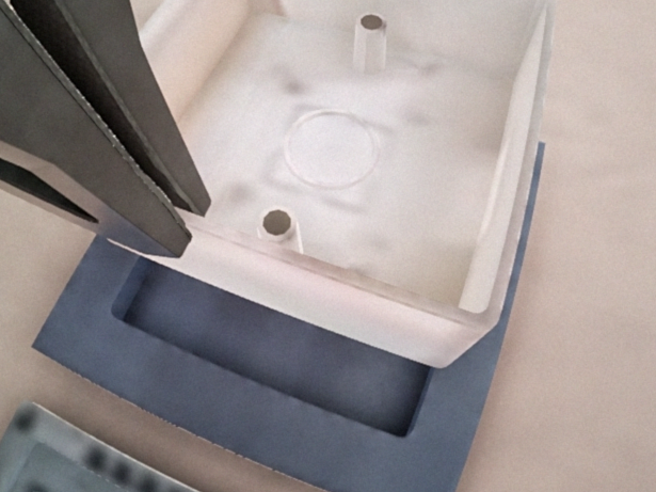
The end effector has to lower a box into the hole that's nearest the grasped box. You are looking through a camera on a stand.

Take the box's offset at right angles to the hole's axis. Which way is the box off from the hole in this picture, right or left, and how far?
Right, 5 mm
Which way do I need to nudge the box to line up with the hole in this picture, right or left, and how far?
Left, 5 mm
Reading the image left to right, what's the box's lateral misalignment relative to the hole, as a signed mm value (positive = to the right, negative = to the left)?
+5 mm
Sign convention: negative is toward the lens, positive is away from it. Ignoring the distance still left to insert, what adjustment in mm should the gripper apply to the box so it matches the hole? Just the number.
-9
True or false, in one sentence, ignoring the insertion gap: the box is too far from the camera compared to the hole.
True, it is too far from the camera.
